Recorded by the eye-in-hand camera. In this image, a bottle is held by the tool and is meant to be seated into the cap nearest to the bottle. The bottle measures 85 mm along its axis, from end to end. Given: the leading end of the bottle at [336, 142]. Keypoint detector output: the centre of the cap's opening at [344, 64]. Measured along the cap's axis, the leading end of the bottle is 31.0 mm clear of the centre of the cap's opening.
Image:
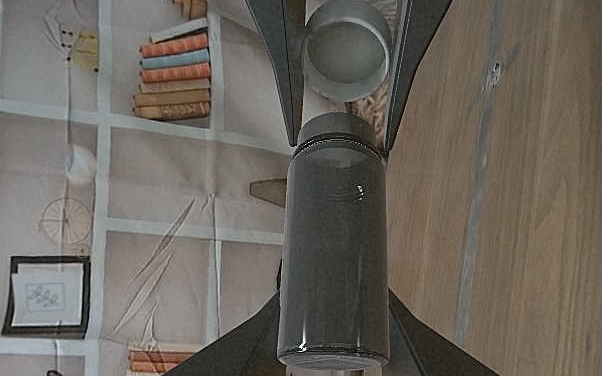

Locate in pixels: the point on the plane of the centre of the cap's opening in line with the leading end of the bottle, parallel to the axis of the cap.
[343, 82]
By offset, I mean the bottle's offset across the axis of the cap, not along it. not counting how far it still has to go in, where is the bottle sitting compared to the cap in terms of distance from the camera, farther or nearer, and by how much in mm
farther, 8 mm
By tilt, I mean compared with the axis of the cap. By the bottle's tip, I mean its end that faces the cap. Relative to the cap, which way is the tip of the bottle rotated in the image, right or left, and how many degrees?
Left, 4.3 degrees
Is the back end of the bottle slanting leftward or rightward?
It slants rightward.
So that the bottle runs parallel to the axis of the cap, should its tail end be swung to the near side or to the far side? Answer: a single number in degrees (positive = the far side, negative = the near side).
-2.0
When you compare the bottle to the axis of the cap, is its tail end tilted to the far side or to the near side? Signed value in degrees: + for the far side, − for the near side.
2.0
